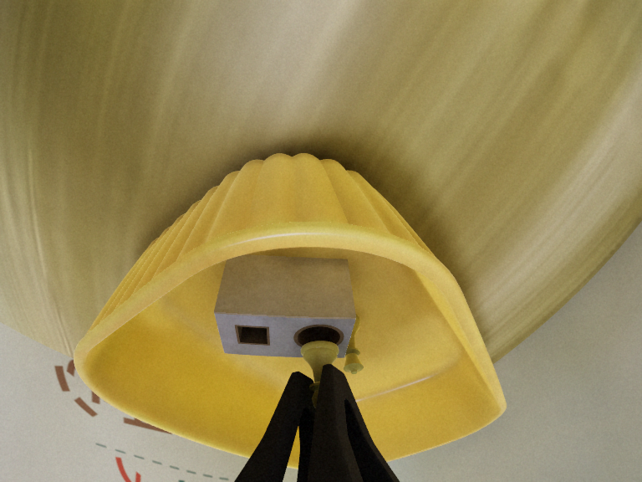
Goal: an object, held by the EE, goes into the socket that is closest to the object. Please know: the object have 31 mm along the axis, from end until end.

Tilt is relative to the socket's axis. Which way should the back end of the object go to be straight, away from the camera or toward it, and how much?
Toward the camera, 5 degrees.
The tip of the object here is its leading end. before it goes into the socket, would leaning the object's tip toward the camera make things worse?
yes
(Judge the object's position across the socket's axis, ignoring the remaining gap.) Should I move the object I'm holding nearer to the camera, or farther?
I should move it nearer.
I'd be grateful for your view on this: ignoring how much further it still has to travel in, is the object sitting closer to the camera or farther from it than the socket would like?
farther
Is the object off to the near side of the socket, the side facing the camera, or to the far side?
far
